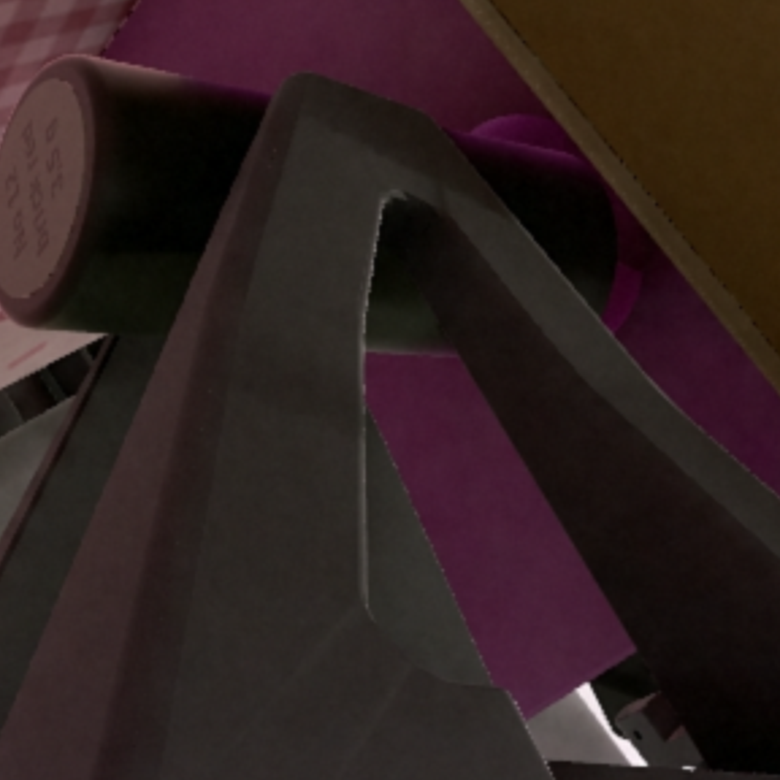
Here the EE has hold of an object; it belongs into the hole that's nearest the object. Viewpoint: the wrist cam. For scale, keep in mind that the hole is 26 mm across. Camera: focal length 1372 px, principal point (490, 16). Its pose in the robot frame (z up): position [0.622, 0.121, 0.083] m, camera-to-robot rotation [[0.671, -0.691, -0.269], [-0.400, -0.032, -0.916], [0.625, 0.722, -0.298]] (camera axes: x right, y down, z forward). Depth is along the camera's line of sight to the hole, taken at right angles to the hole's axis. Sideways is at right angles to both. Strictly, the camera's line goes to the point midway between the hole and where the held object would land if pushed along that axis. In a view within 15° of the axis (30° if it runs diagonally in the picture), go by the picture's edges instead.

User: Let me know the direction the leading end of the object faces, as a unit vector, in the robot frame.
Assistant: [0.19, -0.88, 0.43]

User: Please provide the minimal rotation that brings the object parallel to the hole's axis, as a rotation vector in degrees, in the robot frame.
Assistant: [25, 6, 2]

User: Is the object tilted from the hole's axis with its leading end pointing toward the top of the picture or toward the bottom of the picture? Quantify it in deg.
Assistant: 25 deg down

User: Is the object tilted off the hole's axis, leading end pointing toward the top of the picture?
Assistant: no

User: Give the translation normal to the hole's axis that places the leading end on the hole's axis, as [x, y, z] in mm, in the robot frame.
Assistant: [-2.9, -0.7, -3.0]

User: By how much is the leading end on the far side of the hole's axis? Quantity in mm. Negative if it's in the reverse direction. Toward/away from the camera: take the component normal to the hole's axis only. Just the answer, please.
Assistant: -3.7

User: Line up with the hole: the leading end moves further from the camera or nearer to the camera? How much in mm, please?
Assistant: 3.7 mm further

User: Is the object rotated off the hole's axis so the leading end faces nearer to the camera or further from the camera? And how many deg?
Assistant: 5 deg nearer

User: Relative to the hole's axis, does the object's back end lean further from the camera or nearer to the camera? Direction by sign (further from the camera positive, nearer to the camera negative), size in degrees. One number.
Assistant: 5
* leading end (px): (541, 255)
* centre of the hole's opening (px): (533, 235)
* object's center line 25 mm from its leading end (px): (338, 227)
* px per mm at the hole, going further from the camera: 7.6
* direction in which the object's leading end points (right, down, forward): [0.75, 0.21, 0.63]
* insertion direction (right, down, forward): [0.55, -0.14, 0.82]
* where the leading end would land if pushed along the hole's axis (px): (568, 240)
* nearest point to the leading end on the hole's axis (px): (506, 249)
